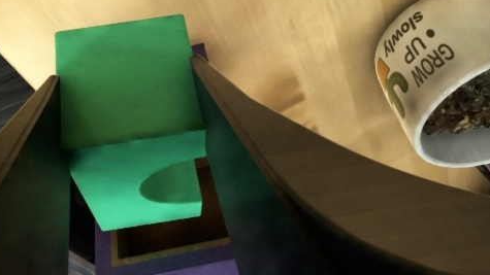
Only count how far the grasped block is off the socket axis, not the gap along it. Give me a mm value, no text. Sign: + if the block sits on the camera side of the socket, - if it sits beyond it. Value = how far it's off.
-6.4
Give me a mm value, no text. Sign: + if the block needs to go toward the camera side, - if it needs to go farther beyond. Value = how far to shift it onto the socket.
6.4
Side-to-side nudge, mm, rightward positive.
4.5 mm
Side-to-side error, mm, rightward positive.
-4.5 mm
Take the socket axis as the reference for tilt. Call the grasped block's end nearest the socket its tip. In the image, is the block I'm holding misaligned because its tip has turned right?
No
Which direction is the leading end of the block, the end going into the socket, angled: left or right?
left
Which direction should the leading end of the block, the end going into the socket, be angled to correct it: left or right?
right
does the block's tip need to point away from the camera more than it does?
no
